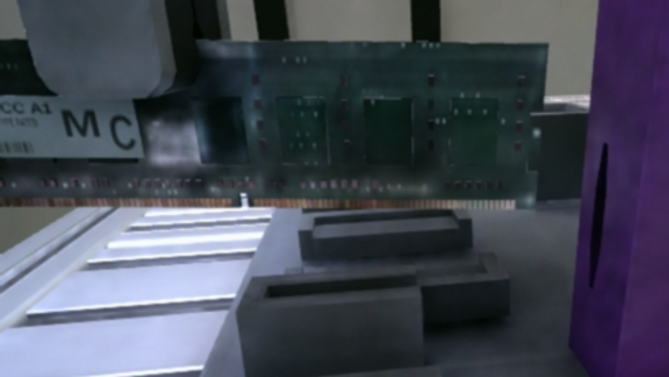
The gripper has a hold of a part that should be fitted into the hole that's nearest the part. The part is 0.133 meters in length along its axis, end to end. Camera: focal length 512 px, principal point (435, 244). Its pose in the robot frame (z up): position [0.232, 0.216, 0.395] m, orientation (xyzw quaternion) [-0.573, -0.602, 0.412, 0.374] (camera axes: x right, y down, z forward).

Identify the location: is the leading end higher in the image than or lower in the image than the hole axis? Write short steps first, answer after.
Leading end at (541, 130), hole at (598, 219)
Gap along the axis ≈ 13.9 mm
Pushed straight in, it lands at (614, 126)
Its miss has a component of 91.3 px up in the image
Scale that way ≈ 5.27 px/mm
Offset = 91.3 / 5.27 = 17.3 mm
Answer: higher
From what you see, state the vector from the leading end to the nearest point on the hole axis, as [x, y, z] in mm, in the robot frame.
[-2.5, -0.5, -18.8]
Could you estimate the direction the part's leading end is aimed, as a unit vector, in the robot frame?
[-0.08, 1.00, -0.03]
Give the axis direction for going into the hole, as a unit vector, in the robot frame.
[-0.21, 0.98, 0.00]
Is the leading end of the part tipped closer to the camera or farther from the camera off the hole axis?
closer
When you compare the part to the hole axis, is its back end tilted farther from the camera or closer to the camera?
farther
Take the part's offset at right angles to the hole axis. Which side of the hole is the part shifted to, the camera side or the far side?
The camera side, 7.6 mm.
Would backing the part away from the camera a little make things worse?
No
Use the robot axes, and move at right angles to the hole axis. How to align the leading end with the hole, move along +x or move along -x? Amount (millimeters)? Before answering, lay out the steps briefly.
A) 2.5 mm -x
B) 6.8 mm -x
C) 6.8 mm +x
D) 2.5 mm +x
Move down in the image ≈ 17.3 mm, along [0.27, 0.06, -0.96]
Move farther from the camera ≈ 7.6 mm, along [-0.94, -0.21, -0.28]
x: 17.3 × 0.27 + 7.6 × -0.94 = -2.5 mm
Answer: A
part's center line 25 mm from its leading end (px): (400, 129)
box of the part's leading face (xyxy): [533, 42, 549, 209]
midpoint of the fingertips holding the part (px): (157, 97)
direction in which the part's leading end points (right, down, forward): [1.00, 0.00, 0.02]
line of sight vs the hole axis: 65°
